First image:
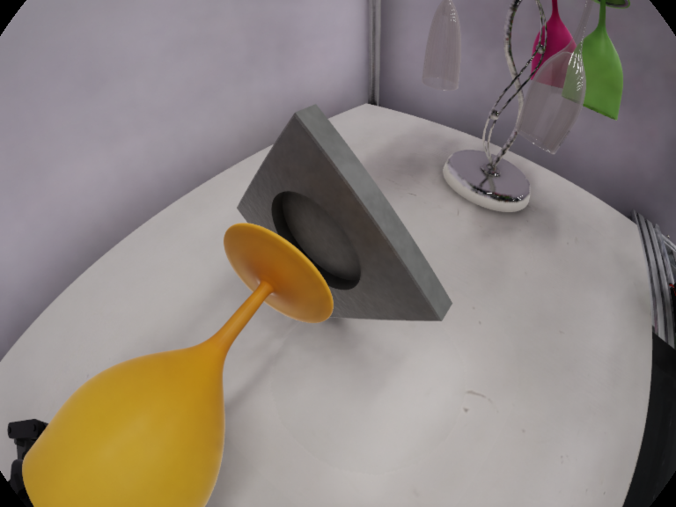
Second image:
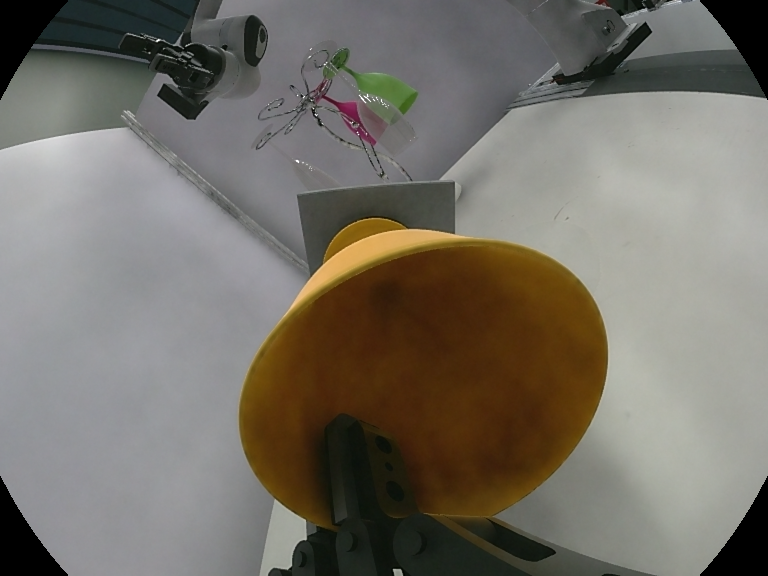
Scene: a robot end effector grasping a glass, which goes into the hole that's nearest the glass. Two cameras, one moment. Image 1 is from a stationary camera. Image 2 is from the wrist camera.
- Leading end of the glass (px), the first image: [275, 276]
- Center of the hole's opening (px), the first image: [312, 244]
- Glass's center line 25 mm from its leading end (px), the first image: [248, 308]
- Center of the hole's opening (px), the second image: [376, 261]
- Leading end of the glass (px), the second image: [375, 270]
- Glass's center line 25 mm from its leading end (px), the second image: [378, 279]
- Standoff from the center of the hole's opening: 34.0 mm
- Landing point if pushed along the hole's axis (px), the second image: [375, 254]
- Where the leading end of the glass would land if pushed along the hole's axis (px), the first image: [315, 241]
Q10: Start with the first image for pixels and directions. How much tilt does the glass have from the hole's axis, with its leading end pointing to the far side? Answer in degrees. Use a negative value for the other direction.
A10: 9.5
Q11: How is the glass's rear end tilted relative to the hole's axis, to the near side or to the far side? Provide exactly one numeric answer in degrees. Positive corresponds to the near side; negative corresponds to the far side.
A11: 9.5
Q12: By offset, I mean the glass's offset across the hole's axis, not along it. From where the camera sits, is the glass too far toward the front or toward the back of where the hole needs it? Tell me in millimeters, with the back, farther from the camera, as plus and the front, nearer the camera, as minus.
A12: -5.7 mm
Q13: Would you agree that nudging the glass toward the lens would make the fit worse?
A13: Yes
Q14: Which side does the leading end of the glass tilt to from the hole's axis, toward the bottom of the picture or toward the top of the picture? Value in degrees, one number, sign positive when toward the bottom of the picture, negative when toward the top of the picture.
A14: -7.5
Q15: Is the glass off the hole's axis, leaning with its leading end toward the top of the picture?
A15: Yes
